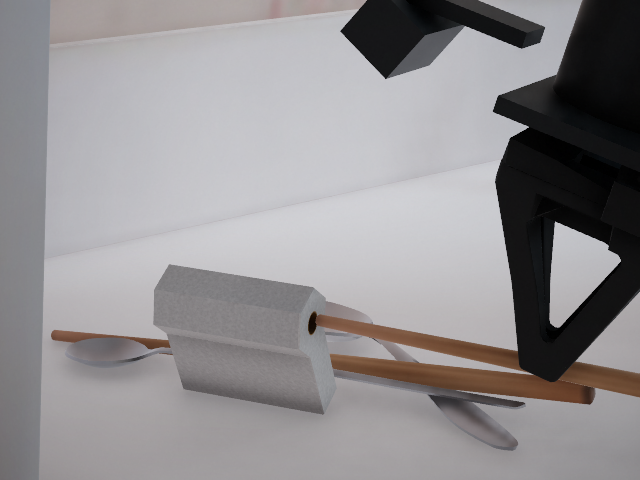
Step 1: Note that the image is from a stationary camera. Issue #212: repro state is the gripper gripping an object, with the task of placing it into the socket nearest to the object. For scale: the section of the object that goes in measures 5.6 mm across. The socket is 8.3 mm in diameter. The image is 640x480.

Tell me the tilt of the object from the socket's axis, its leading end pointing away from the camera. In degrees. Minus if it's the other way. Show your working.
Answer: If it were straight, the object would be seen about 69° from end-on
It's seen about 69° from end-on
Its back end leans 69 - 69 = 0°
So: 0
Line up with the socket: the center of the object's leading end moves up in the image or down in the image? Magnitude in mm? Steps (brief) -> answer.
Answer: Leading end at (317, 319), socket at (312, 323)
Gap along the axis ≈ 1.7 mm
Pushed straight in, it lands at (313, 319)
Its miss has a component of 4.2 px up in the image
Scale that way ≈ 2.65 px/mm
Offset = 4.2 / 2.65 = 1.6 mm
So: 1.6 mm down
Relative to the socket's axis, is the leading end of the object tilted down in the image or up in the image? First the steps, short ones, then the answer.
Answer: Leading end at (317, 319)
50 mm back along its center line: (440, 344)
If it were straight, that would be at (441, 340)
The difference has a component of 4.7 px down in the image
At about 2.71 px/mm, that's 4.7 / 2.71 = 1.7 mm
Its back end leans asin(1.7 / 50) = 2° that way, so its leading end points up in the image
So: up
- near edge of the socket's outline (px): (308, 322)
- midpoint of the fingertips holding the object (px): (537, 370)
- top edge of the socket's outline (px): (314, 312)
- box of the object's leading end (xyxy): [314, 313, 319, 325]
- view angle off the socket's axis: 69°
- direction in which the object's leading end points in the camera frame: [-0.91, -0.17, 0.37]
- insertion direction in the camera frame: [-0.92, -0.14, 0.37]
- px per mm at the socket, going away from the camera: 1.0
